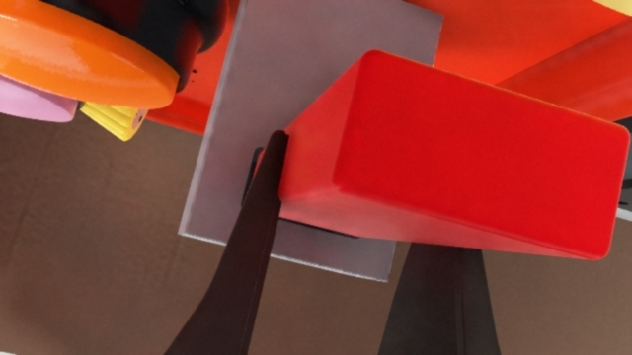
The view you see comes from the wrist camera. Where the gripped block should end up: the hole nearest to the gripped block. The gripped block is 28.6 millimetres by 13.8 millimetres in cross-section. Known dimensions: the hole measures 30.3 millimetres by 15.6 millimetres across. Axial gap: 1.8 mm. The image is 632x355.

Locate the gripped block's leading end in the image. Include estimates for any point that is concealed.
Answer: [310, 194]
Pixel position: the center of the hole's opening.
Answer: [308, 193]
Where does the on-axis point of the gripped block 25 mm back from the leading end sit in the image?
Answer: [335, 189]
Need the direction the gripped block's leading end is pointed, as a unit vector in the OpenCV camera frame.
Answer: [-0.20, 0.07, 0.98]
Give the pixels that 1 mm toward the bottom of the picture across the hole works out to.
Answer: 4.2
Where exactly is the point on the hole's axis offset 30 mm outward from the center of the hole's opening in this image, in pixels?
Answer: [348, 182]
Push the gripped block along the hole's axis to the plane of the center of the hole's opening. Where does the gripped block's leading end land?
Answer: [308, 195]
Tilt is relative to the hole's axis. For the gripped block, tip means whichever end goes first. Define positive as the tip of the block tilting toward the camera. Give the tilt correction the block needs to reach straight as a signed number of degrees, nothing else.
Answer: 4.1
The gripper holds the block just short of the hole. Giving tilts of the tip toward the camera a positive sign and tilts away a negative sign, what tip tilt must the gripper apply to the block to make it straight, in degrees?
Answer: +4.1°
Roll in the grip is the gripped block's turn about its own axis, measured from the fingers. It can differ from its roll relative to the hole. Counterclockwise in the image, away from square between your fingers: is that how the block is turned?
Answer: No
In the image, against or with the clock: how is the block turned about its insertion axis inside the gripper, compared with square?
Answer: with the clock
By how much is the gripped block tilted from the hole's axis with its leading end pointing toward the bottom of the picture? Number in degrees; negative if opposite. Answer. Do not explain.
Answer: -0.6
